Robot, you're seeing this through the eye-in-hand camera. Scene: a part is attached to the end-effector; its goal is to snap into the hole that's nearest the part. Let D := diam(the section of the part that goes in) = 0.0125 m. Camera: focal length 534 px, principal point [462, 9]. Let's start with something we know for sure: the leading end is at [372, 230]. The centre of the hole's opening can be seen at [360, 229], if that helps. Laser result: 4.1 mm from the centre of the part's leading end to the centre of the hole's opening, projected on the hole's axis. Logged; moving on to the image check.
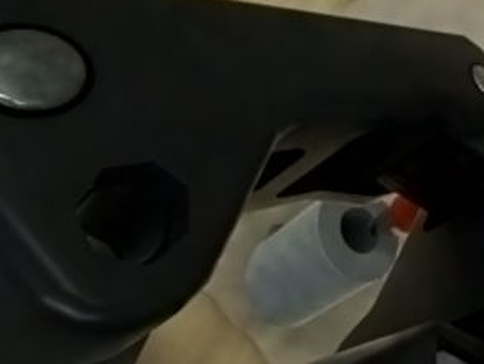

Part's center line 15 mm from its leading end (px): [405, 213]
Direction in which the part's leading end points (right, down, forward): [-0.68, 0.51, 0.52]
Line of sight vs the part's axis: 39°
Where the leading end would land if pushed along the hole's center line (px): [363, 236]
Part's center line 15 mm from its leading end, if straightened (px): [405, 208]

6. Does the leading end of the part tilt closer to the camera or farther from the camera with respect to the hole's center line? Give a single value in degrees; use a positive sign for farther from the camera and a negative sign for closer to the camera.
3

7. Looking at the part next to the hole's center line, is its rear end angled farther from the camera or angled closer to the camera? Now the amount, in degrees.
Closer, 3°

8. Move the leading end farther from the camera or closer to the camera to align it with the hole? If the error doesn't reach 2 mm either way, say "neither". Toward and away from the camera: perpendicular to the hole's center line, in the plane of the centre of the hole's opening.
neither

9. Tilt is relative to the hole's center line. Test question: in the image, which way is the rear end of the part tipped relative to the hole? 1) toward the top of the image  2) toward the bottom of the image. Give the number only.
2

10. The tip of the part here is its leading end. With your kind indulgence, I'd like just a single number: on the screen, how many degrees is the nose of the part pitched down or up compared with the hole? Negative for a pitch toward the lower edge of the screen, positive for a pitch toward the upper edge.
+4°
